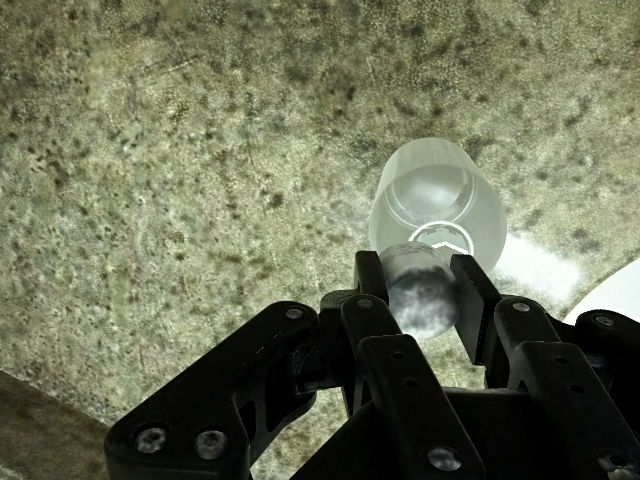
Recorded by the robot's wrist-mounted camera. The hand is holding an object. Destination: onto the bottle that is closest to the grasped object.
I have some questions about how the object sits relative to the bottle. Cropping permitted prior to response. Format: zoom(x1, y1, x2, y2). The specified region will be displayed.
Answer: zoom(320, 160, 530, 370)
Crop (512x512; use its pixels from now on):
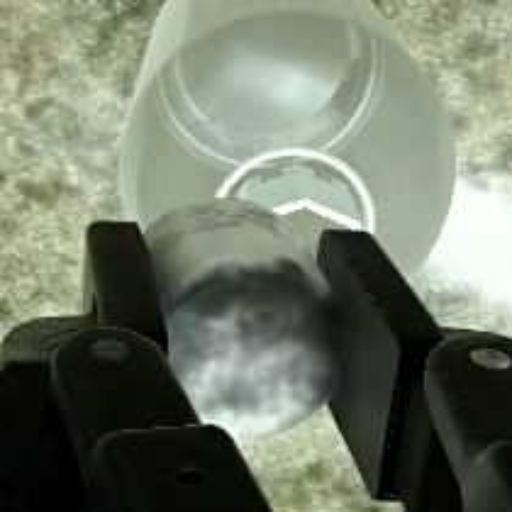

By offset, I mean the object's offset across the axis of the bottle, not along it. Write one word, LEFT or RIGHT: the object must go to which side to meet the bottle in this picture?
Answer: RIGHT

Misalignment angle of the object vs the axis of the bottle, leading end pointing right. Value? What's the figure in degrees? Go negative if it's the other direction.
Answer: -9

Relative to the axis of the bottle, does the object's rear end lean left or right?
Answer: right

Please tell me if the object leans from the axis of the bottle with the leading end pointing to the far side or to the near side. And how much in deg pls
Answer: 4° to the near side

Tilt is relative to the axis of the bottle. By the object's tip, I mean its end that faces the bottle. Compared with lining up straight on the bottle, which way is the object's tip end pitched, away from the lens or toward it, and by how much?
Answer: Toward the lens, 4°

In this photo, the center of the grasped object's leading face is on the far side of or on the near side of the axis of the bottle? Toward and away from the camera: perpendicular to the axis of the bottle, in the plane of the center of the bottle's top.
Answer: near side

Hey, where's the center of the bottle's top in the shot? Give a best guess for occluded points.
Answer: x=299, y=270

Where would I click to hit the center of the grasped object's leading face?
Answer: x=217, y=287

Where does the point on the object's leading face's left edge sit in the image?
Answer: x=121, y=298

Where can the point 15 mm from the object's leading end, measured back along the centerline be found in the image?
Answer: x=234, y=333

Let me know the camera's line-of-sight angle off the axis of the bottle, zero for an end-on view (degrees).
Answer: 21

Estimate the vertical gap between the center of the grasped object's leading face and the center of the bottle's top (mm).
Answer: 10.1

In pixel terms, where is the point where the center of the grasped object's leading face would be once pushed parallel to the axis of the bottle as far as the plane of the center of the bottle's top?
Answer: x=217, y=263

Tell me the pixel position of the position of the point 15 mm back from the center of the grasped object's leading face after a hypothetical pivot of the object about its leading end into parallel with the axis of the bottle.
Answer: x=216, y=328
